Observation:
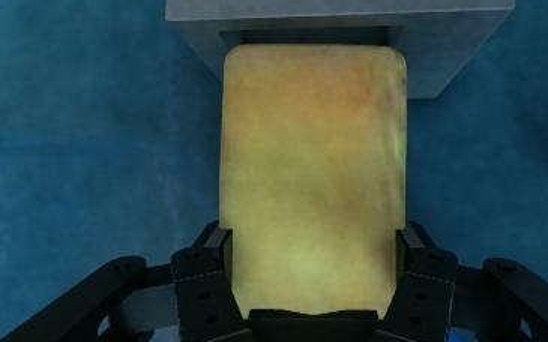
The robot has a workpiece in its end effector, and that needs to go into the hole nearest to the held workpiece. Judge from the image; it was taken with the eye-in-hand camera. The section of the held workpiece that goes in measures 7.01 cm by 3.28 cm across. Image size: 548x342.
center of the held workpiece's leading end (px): (313, 58)
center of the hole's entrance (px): (311, 48)
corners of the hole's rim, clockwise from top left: (215, 31), (404, 25), (390, 63), (239, 67)
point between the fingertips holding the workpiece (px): (314, 232)
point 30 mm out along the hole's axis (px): (311, 117)
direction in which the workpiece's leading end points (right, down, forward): [0.01, -1.00, 0.07]
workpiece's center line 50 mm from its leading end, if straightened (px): (313, 175)
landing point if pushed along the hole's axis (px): (313, 48)
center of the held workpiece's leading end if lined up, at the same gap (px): (311, 58)
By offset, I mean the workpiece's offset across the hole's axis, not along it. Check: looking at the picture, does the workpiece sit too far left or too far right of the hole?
Too far right
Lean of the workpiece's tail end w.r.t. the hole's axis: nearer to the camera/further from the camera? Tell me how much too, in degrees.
further, 4°
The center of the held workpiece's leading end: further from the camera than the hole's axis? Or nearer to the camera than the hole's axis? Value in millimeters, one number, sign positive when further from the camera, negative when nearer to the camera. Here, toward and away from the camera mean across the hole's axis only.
-0.4
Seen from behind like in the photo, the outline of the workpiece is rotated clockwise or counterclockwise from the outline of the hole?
clockwise
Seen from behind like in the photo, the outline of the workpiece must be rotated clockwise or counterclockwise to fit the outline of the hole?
counterclockwise
